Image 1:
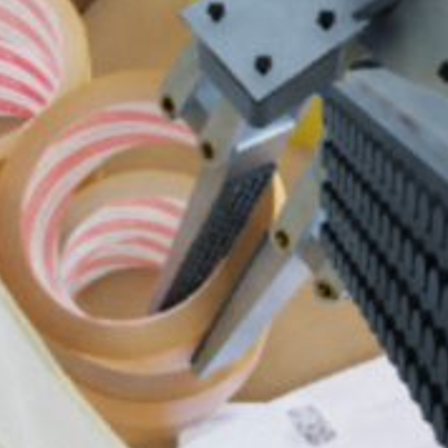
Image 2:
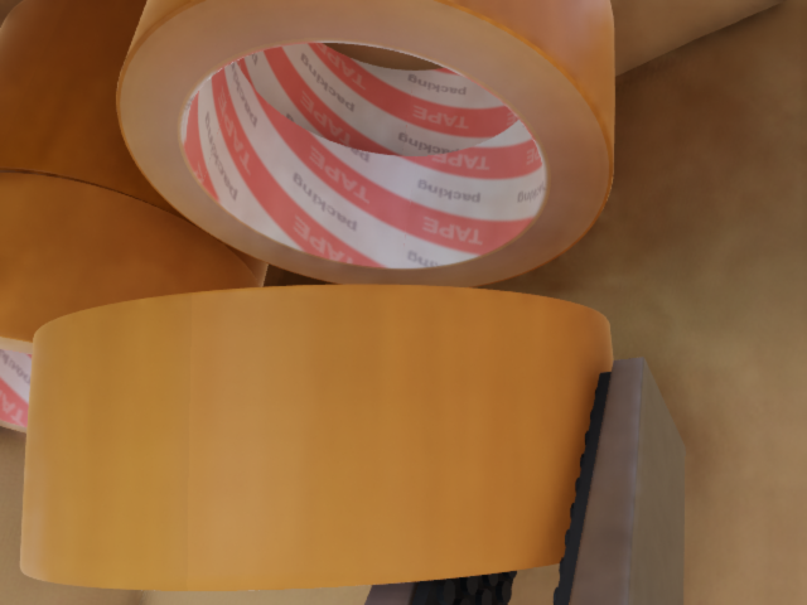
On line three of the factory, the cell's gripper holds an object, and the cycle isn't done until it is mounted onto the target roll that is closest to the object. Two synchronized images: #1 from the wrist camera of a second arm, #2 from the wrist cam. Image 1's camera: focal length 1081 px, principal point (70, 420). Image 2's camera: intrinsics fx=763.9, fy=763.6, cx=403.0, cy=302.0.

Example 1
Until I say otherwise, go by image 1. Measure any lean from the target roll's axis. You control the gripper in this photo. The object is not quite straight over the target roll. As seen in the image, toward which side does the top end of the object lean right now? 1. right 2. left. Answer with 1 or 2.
2

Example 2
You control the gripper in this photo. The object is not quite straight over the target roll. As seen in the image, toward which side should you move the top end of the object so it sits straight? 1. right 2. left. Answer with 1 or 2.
1

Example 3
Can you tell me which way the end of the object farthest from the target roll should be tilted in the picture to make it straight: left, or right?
Right

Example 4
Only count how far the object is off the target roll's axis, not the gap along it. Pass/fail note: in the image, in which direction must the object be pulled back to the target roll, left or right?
Left

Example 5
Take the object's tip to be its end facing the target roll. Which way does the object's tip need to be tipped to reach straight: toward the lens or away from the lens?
Toward the lens, by 10°.
